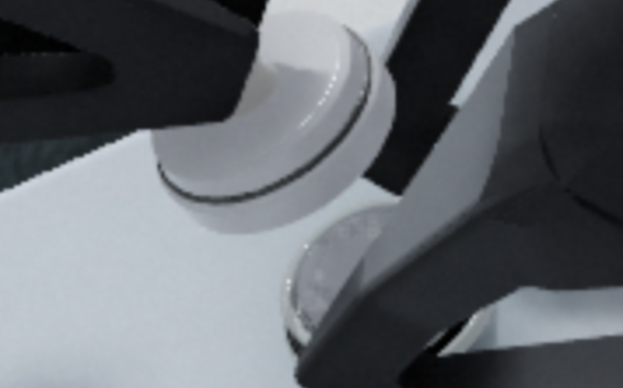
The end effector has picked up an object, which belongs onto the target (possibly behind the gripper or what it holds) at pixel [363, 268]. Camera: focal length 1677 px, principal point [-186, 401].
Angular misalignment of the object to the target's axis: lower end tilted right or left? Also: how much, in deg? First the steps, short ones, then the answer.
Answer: Lower end at [281, 140]
10 mm back along its center line: [244, 89]
If it were straight, that would be at [243, 91]
The difference has a component of 2.1 px right
At about 8.66 px/mm, that's 2.1 / 8.66 = 0.2 mm
Its rear end leans asin(0.2 / 10) = 1° that way, so its lower end points left
Answer: Left, 1 degree
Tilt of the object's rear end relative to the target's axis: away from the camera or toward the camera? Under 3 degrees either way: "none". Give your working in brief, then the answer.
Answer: Lower end at [281, 140]
10 mm back along its center line: [244, 89]
If it were straight, that would be at [243, 91]
The difference has a component of 0.9 px away from the camera
At about 5.19 px/mm, that's 0.9 / 5.19 = 0.2 mm
Its rear end leans asin(0.2 / 10) = 1° that way, so its lower end points toward the camera
Answer: none
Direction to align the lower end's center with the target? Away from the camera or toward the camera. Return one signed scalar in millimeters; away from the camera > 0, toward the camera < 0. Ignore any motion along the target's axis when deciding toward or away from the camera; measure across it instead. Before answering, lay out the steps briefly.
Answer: Lower end at [281, 140], target at [363, 268]
Gap along the axis ≈ 25.9 mm
Pushed straight on, it lands at [371, 256]
Its miss has a component of 5.3 px away from the camera
Scale that way ≈ 5.41 px/mm
Offset = 5.3 / 5.41 = 1.0 mm
Answer: -1.0
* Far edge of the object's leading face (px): [236, 84]
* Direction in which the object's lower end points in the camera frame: [0.61, 0.53, 0.59]
